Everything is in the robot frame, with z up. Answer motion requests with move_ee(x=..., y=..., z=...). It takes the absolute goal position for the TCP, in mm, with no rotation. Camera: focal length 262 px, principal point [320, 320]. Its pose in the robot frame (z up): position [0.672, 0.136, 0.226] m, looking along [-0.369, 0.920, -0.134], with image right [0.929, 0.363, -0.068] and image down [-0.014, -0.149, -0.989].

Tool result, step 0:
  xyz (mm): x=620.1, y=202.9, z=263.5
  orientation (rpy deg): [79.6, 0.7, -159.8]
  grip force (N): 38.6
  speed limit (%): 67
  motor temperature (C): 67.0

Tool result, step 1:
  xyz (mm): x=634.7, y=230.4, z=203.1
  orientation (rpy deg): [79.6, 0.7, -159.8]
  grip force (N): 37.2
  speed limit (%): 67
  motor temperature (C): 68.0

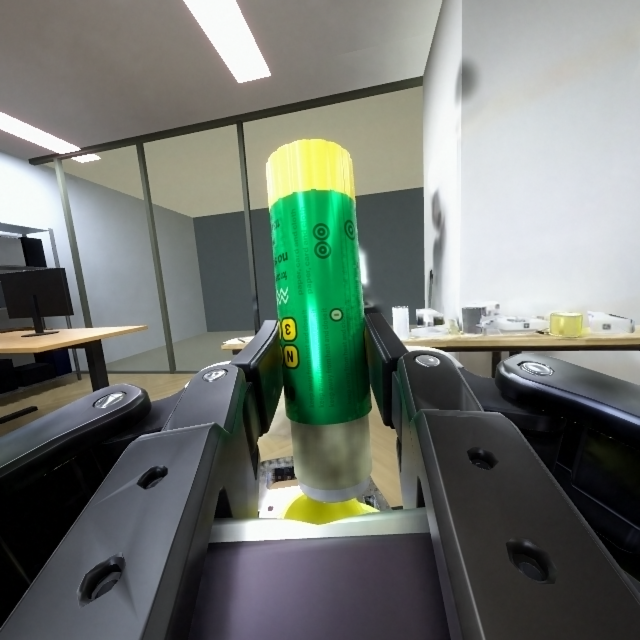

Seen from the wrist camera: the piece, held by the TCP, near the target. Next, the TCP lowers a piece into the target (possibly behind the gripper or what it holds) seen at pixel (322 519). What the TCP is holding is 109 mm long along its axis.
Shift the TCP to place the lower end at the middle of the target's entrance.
move_ee(x=629.8, y=228.5, z=188.0)

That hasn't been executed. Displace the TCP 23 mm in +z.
move_ee(x=634.7, y=230.4, z=226.1)

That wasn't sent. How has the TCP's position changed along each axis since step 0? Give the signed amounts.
x=14.6, y=27.5, z=-60.4
